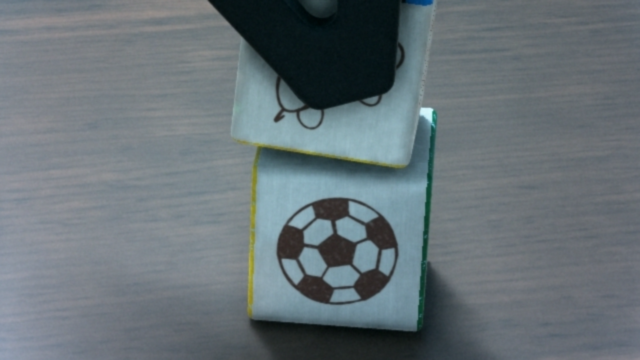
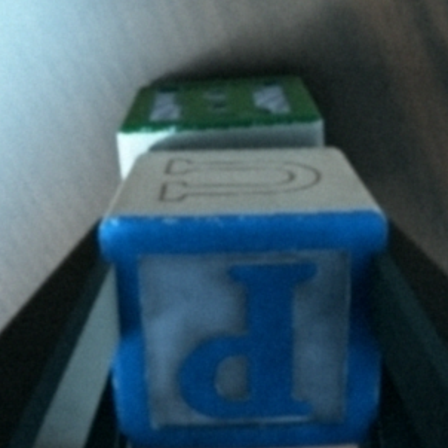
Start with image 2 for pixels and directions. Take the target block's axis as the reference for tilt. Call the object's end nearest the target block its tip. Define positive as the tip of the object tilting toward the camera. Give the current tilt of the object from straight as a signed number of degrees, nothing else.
-4.3

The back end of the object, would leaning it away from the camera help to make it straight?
Yes

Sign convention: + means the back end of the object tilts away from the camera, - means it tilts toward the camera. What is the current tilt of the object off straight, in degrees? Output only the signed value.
-4.3

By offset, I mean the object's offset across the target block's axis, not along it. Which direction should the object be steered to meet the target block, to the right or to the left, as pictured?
It should be steered to the left.

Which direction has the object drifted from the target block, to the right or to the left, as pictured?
It has drifted to the right.

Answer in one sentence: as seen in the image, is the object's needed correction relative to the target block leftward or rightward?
Its needed correction is leftward.

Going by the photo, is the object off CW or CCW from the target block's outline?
It's off 2.7° CW.

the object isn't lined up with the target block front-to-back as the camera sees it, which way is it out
back, away from the camera

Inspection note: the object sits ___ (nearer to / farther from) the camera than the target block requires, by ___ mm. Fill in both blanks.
Farther from, 3 mm
